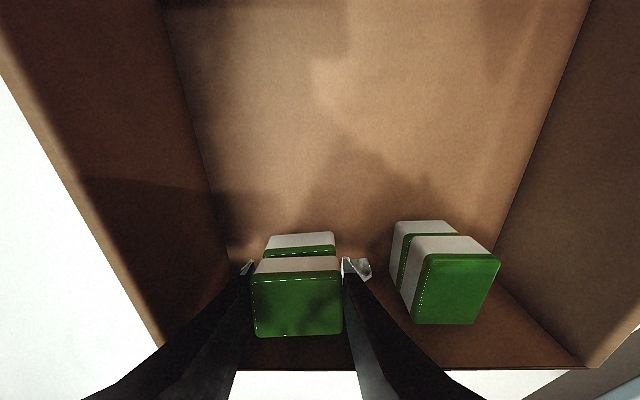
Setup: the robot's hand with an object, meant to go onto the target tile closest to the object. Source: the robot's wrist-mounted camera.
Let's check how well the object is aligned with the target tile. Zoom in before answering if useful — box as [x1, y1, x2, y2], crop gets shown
[230, 220, 360, 350]
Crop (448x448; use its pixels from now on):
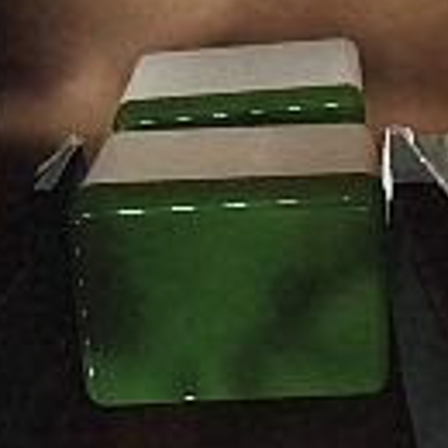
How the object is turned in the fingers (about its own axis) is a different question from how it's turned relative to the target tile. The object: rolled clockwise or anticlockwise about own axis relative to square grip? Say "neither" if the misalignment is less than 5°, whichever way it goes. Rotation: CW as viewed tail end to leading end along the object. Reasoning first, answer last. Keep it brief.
Across its leading end, its midline runs from (115,215) to (371,205)
Square in the fingers, that would run from (115,215) to (371,205)
So it's rolled about 0°
So: neither
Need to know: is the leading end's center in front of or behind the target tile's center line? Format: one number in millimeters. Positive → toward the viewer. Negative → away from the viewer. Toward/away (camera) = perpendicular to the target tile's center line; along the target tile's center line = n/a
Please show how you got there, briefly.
Leading end at (243,210), target tile at (246,186)
Gap along the axis ≈ 5.7 mm
Pushed straight on, it lands at (247,185)
Its miss has a component of 0.6 px toward the viewer
Scale that way ≈ 4.31 px/mm
Offset = 0.6 / 4.31 = 0.1 mm
So: 0.1
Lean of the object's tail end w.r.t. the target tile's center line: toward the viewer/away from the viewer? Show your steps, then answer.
If it were straight, the object would be seen about 46° from end-on
It's seen about 35° from end-on
Its tail end leans 46 - 35 = 11° toward the viewer, so its leading end points away from the viewer
So: Toward
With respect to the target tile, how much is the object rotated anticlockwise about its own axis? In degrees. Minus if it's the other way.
-3
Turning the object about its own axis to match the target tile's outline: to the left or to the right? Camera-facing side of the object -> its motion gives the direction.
Left
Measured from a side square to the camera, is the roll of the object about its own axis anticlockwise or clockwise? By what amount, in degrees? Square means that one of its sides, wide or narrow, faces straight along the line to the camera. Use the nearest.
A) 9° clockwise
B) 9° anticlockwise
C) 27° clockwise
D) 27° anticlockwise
B
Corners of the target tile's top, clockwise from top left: (107,121), (363,103), (373,245), (143,259)
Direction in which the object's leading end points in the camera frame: [-0.02, -0.20, 0.98]
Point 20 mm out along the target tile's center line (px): (233,286)
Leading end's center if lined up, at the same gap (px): (243,211)
